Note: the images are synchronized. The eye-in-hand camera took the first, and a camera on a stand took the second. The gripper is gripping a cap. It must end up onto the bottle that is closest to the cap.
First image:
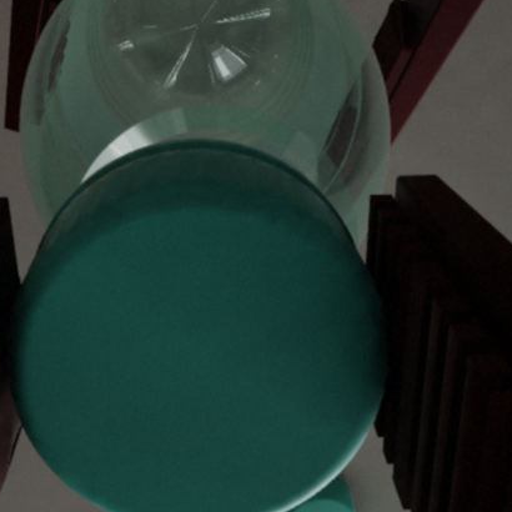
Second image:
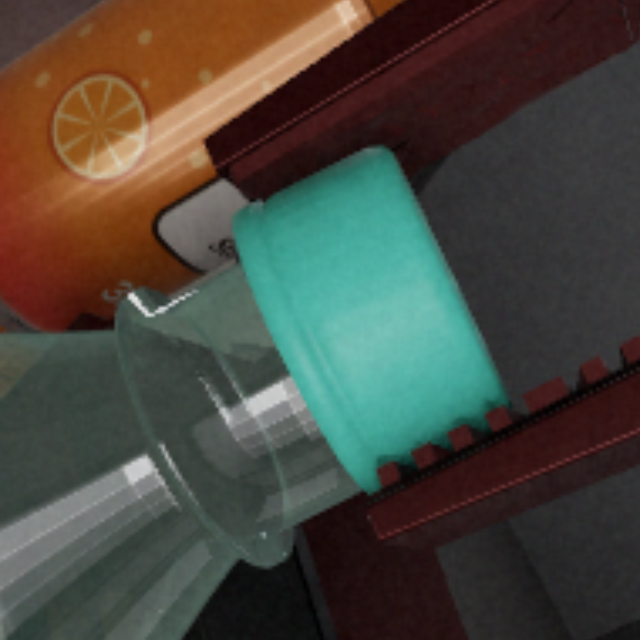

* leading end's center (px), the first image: (198, 302)
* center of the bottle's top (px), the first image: (213, 251)
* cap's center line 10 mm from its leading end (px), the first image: (199, 341)
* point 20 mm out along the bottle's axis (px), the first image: (218, 334)
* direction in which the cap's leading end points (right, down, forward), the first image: [-0.06, -0.34, 0.94]
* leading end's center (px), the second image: (307, 354)
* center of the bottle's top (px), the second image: (217, 422)
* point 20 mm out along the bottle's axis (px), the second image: (376, 336)
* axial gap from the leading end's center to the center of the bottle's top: 12 mm
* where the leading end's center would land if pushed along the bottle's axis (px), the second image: (210, 407)
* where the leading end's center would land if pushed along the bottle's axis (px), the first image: (198, 254)
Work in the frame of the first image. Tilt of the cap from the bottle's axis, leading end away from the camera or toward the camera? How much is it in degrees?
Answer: 5° away
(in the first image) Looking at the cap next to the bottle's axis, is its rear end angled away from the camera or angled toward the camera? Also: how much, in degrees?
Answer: 5° toward
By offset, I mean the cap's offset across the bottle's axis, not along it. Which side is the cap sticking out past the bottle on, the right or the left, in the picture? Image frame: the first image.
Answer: left
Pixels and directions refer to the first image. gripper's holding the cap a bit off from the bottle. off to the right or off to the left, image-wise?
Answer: to the left
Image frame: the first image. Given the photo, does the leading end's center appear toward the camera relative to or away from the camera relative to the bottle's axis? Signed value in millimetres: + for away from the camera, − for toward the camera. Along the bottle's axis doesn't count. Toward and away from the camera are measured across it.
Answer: 0
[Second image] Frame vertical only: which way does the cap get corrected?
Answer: Toward the bottom
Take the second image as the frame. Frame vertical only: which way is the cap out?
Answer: Toward the top
